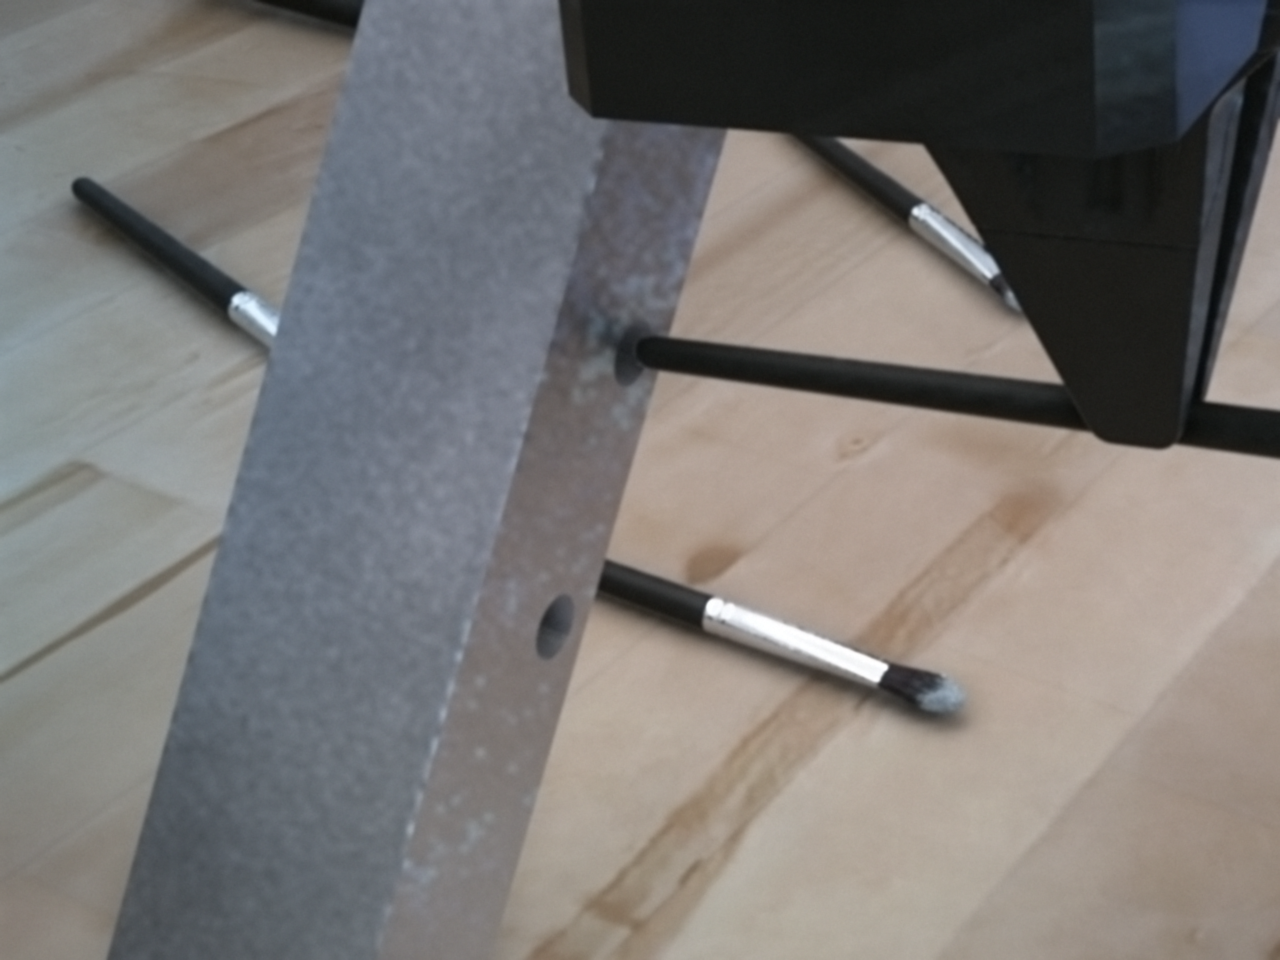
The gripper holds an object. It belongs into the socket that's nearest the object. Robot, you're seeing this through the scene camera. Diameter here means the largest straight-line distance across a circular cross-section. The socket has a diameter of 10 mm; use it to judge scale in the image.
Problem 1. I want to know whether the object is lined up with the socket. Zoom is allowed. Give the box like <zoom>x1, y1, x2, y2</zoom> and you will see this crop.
<zoom>580, 250, 830, 500</zoom>
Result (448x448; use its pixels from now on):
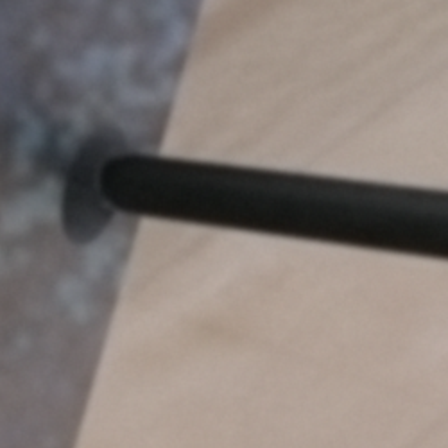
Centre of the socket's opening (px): (95, 185)
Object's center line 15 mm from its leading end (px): (274, 202)
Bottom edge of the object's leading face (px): (97, 207)
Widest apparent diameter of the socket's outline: 129 px
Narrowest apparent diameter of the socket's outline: 58 px
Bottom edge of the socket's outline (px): (75, 246)
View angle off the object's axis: 64°
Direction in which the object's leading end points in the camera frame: [-0.89, -0.13, 0.43]

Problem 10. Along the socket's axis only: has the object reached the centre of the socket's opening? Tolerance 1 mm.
Yes
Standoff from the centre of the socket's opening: 0.6 mm
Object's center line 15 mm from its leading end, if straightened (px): (266, 233)
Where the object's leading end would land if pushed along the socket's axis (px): (95, 178)
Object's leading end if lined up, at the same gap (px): (102, 187)
